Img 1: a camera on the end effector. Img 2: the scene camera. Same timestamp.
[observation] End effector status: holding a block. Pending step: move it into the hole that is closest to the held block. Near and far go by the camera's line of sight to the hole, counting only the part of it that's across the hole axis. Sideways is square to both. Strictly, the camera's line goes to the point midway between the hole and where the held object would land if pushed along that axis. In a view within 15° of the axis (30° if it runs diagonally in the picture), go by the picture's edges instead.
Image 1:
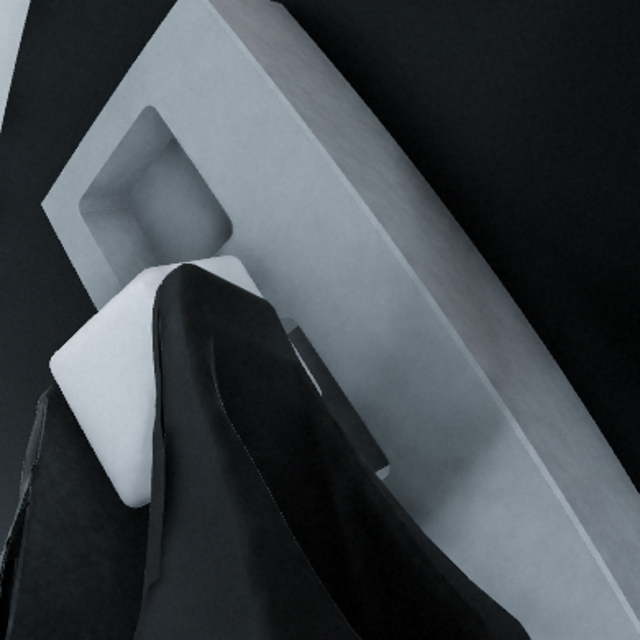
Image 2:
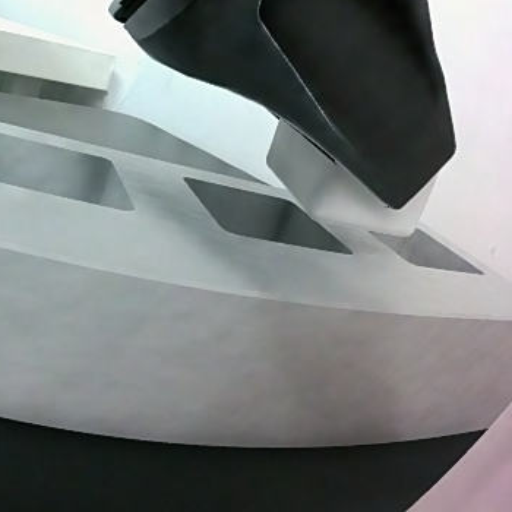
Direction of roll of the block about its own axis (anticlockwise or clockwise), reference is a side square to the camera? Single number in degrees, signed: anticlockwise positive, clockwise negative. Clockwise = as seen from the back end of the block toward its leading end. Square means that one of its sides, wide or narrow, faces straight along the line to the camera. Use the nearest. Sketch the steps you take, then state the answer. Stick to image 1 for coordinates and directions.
Across its leading end, its midline runs from (186, 298) to (268, 434)
Square to the camera, that would run from (197, 290) to (255, 439)
So it's rolled about 12° anticlockwise
=> 12

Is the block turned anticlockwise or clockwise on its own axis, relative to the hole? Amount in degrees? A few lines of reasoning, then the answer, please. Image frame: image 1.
Across its leading end, its midline runs from (186, 298) to (268, 434)
Matched to the hole, that would run from (184, 299) to (269, 433)
So it's rolled about 2° clockwise
=> 2° clockwise

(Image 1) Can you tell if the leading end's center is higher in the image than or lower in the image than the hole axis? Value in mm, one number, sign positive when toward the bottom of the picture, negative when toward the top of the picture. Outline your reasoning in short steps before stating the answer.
Leading end at (226, 365), hole at (280, 433)
Gap along the axis ≈ 7.5 mm
Pushed straight in, it lands at (249, 355)
Its miss has a component of 83.0 px toward the top of the picture
Scale that way ≈ 4.84 px/mm
Offset = 83.0 / 4.84 = 17.1 mm
=> -17.1

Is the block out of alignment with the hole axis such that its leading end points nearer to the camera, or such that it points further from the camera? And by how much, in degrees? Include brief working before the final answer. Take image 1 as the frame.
Leading end at (226, 365)
20 mm back along its center line: (160, 389)
If it were straight, that would be at (153, 393)
The difference has a component of 8.0 px nearer to the camera
At about 3.69 px/mm, that's 8.0 / 3.69 = 2.2 mm
Its back end leans asin(2.2 / 20) = 6° that way, so its leading end points further from the camera
=> 6° further

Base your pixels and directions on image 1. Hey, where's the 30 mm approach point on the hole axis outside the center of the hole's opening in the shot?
(179, 487)

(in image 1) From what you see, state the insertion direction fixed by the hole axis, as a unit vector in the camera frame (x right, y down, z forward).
[0.65, -0.11, 0.75]

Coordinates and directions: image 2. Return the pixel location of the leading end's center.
(334, 202)

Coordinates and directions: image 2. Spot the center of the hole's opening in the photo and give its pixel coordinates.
(264, 213)

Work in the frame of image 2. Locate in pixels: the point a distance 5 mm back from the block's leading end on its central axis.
(341, 183)

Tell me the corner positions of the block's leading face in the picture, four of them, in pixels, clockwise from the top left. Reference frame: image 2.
(261, 165), (352, 185), (410, 242), (309, 224)

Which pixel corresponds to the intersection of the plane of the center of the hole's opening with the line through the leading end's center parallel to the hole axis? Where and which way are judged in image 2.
(323, 230)
